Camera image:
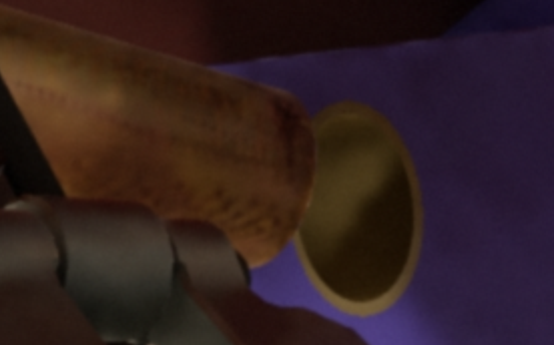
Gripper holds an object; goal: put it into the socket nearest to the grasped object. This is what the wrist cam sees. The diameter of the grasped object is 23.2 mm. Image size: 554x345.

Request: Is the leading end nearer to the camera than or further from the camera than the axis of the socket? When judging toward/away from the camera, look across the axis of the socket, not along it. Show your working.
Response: Leading end at [266, 179], socket at [351, 207]
Gap along the axis ≈ 12.7 mm
Pushed straight in, it lands at [343, 172]
Its miss has a component of 4.5 px further from the camera
Scale that way ≈ 4.67 px/mm
Offset = 4.5 / 4.67 = 1.0 mm
Answer: Further
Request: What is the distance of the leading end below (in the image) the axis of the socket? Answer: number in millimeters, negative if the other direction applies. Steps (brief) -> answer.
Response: Leading end at [266, 179], socket at [351, 207]
Gap along the axis ≈ 12.7 mm
Pushed straight in, it lands at [343, 172]
Its miss has a component of 35.9 px toward the top of the picture
Scale that way ≈ 7.52 px/mm
Offset = 35.9 / 7.52 = 4.8 mm
Answer: -4.8
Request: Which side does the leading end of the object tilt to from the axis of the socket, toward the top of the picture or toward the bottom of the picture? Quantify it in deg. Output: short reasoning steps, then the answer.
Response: Leading end at [266, 179]
30 mm back along its center line: [62, 125]
If it were straight, that would be at [60, 196]
The difference has a component of 70.6 px toward the top of the picture
At about 8.47 px/mm, that's 70.6 / 8.47 = 8.3 mm
Its back end leans asin(8.3 / 30) = 16° that way, so its leading end points toward the bottom of the picture
Answer: Down, 16°
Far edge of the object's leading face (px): [217, 184]
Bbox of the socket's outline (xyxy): [294, 114, 413, 301]
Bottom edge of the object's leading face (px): [254, 268]
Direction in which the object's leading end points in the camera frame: [0.81, 0.27, 0.51]
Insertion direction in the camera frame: [0.82, 0.00, 0.58]
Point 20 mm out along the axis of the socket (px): [227, 220]
